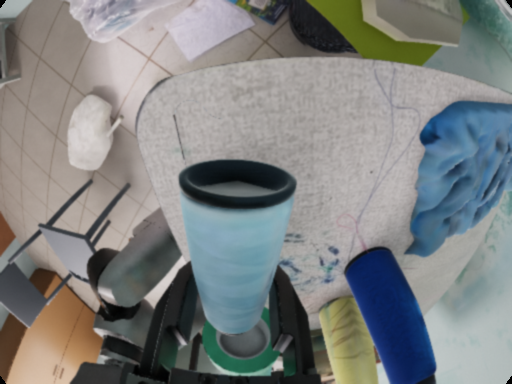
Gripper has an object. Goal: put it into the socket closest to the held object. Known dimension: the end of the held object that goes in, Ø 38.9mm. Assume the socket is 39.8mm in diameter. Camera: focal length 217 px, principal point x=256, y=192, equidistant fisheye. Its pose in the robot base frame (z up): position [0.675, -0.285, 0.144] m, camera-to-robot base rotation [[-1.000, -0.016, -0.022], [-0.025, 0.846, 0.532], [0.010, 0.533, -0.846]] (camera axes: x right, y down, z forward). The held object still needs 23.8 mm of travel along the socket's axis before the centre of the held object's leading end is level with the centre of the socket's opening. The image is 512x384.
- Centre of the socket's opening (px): x=243, y=334
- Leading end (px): x=232, y=319
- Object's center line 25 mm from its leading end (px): x=233, y=299
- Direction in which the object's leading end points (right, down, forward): [-0.08, 0.92, 0.39]
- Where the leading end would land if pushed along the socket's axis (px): x=233, y=331

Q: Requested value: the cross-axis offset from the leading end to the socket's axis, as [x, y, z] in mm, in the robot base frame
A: [-7.6, 0.2, 3.0]

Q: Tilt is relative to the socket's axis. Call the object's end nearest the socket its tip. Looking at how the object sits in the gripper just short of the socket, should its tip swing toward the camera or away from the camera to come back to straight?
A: Its tip should swing 9° away from the camera.

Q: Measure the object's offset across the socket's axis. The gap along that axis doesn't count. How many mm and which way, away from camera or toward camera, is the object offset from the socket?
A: 3.5 mm away from the camera.

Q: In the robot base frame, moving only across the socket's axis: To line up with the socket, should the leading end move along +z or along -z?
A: +z

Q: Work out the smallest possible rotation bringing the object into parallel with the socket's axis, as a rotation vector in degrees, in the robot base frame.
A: [-9, 0, 2]

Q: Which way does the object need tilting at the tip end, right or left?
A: Right
